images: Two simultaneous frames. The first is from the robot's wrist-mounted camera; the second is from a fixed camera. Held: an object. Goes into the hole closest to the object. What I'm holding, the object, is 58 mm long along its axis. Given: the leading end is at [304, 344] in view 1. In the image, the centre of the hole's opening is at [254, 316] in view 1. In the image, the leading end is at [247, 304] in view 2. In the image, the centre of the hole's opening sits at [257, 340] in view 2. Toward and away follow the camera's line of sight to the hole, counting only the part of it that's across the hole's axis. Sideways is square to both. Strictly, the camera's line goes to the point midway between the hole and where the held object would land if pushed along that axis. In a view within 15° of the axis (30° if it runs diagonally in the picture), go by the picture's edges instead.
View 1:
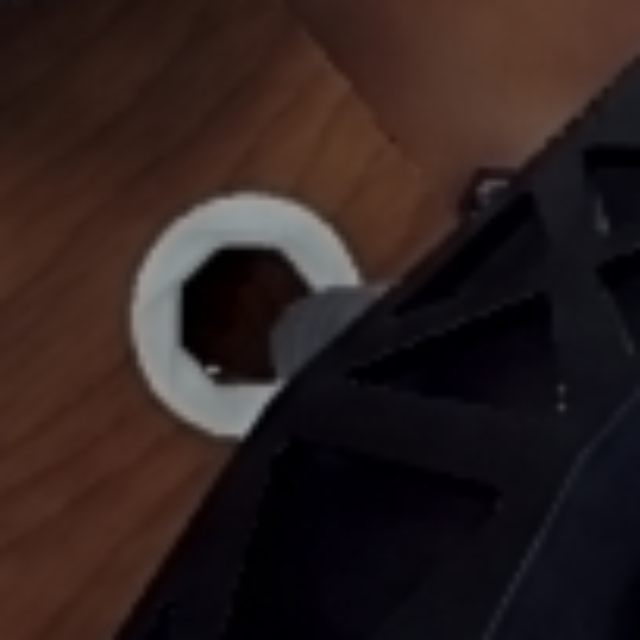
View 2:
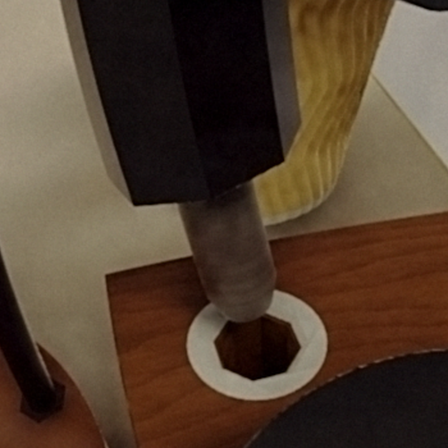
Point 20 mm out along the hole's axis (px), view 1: [378, 331]
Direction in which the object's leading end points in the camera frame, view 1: [-0.83, -0.02, 0.56]
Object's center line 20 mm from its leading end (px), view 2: [211, 180]
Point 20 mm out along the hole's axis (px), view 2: [257, 227]
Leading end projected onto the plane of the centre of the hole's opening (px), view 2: [248, 323]
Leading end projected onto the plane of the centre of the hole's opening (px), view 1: [282, 341]
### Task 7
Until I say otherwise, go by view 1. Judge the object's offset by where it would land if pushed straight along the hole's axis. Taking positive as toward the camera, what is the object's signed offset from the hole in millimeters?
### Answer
-3 mm
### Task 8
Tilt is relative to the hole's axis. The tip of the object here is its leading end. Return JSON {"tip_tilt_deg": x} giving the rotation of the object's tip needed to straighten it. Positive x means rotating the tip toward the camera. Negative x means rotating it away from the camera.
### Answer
{"tip_tilt_deg": -14}
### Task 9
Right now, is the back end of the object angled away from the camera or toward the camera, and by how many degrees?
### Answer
Away from the camera, 14 degrees
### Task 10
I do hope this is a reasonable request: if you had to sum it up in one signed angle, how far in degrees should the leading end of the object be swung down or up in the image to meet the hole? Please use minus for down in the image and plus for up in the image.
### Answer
+4°
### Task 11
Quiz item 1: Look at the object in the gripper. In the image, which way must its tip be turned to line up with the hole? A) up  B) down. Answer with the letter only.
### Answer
A
